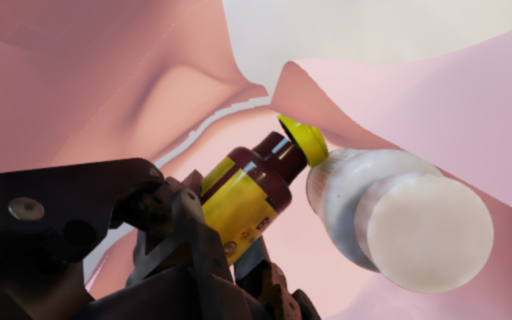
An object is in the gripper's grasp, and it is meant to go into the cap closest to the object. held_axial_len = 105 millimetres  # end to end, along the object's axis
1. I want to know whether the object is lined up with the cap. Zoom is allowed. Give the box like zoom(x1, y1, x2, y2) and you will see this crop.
zoom(150, 90, 330, 270)
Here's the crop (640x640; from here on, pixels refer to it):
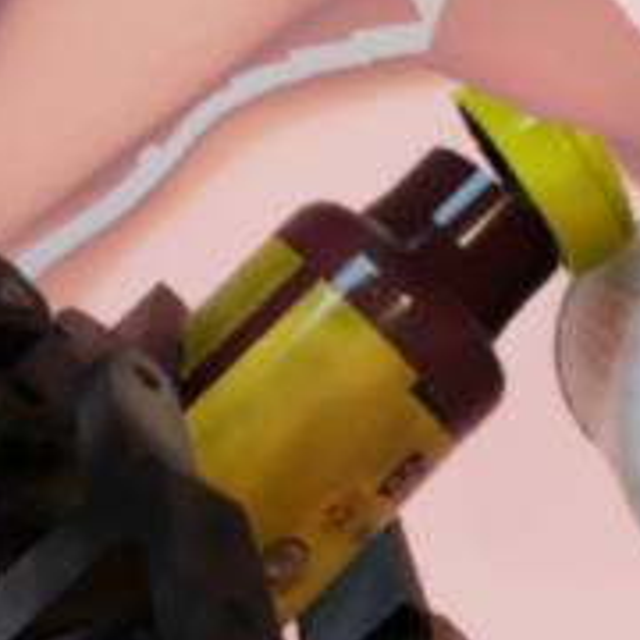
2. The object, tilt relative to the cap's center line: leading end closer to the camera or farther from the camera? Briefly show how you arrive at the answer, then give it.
If it were straight, the object would be seen about 88° from end-on
It's seen about 75° from end-on
Its back end leans 88 - 75 = 13° closer to the camera, so its leading end points farther from the camera
Answer: farther
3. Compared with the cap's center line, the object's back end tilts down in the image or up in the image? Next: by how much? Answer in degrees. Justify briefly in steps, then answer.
Leading end at [492, 211]
50 mm back along its center line: [291, 413]
If it were straight, that would be at [263, 361]
The difference has a component of 56.4 px down in the image
At about 5.64 px/mm, that's 56.4 / 5.64 = 10.0 mm
Its back end leans asin(10.0 / 50) = 12° that way, so its leading end points up in the image
Answer: down, 12°
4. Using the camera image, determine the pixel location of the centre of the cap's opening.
[512, 186]
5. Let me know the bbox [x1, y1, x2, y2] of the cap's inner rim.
[457, 103, 568, 269]
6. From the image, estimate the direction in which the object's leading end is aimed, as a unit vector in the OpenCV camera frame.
[0.71, -0.70, 0.13]
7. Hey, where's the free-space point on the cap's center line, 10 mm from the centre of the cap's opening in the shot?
[465, 217]
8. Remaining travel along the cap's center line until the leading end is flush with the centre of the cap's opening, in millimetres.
5.3 mm
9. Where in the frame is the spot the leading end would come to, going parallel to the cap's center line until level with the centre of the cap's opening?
[517, 194]
